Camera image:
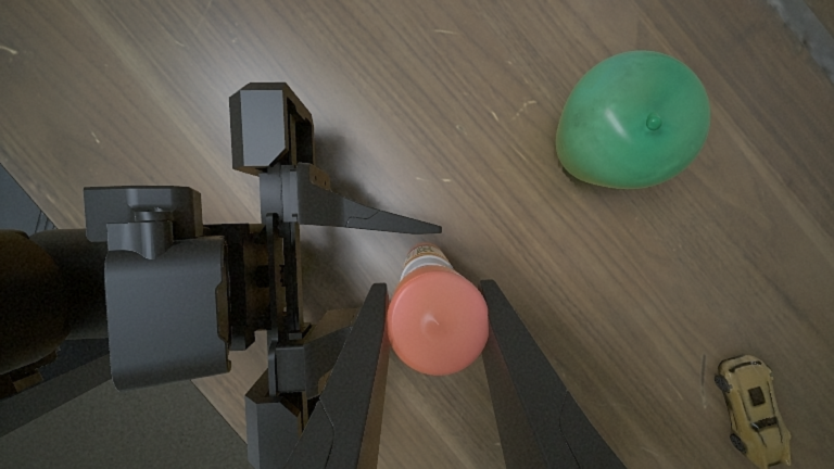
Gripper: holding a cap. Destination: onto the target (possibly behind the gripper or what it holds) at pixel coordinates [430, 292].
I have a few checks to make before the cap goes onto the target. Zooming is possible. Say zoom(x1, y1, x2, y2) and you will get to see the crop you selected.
zoom(370, 240, 510, 380)
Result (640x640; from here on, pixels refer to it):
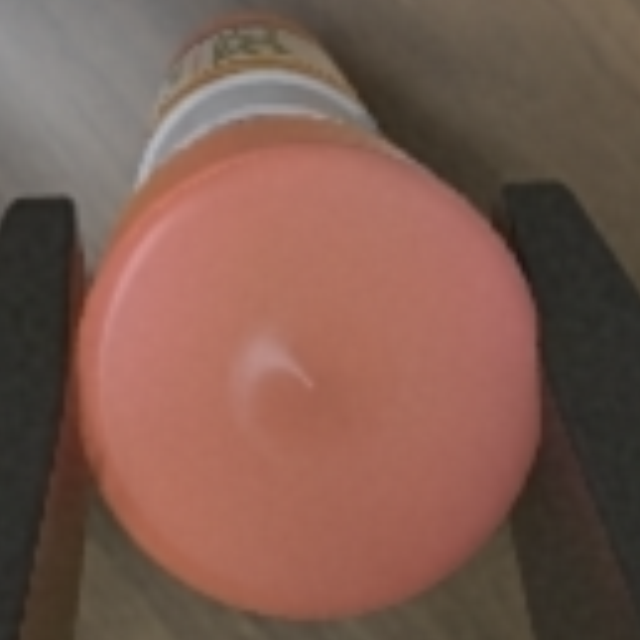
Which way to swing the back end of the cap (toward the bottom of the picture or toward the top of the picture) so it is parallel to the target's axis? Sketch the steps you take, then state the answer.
Leading end at (289, 307)
20 mm back along its center line: (306, 365)
If it were straight, that would be at (304, 393)
The difference has a component of 27.9 px toward the top of the picture
At about 16.73 px/mm, that's 27.9 / 16.73 = 1.7 mm
Its back end leans asin(1.7 / 20) = 5° that way, so its leading end points toward the bottom of the picture
Answer: down
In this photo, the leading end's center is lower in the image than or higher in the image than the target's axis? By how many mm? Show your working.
Leading end at (289, 307), target at (273, 240)
Gap along the axis ≈ 30.1 mm
Pushed straight on, it lands at (274, 221)
Its miss has a component of 18.8 px toward the top of the picture
Scale that way ≈ 11.04 px/mm
Offset = 18.8 / 11.04 = 1.7 mm
Answer: higher, 1.7 mm
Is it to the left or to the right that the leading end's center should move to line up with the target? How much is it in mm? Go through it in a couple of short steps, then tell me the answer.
Leading end at (289, 307), target at (273, 240)
Gap along the axis ≈ 30.1 mm
Pushed straight on, it lands at (274, 221)
Its miss has a component of 0.4 px to the right
Scale that way ≈ 11.15 px/mm
Offset = 0.4 / 11.15 = 0.0 mm
Answer: 0.0 mm
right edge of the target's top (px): (412, 240)
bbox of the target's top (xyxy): [137, 104, 410, 375]
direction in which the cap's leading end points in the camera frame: [0.00, 0.03, 1.00]
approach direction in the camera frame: [0.00, -0.05, 1.00]
